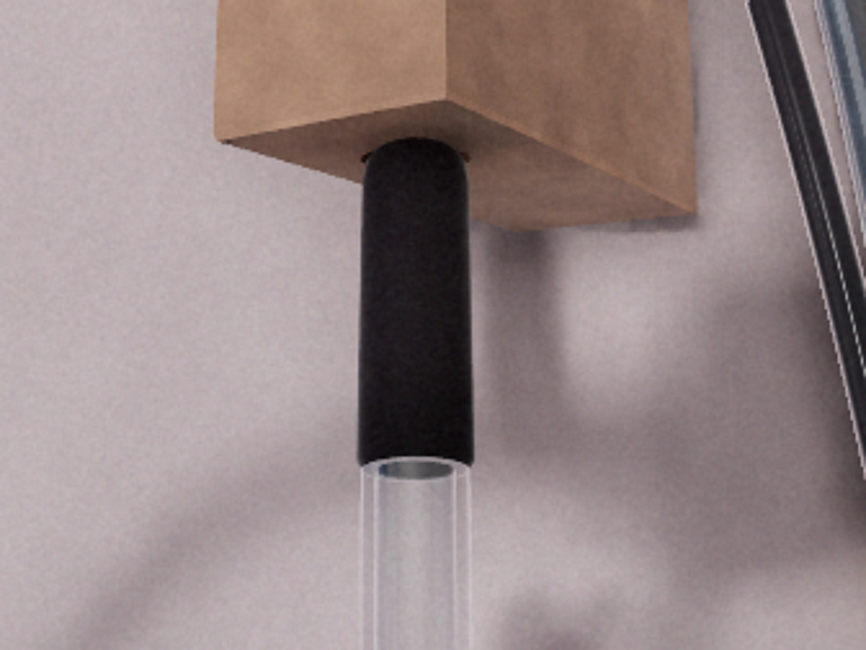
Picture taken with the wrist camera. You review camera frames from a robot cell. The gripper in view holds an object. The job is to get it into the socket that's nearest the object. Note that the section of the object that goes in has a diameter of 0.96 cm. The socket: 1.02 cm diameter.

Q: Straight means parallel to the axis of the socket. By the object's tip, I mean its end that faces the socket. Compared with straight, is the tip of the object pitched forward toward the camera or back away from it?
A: The tip is pitched back away from the camera.

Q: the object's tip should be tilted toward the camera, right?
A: yes

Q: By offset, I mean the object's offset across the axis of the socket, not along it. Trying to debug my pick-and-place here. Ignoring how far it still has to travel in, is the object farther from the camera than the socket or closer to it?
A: Closer
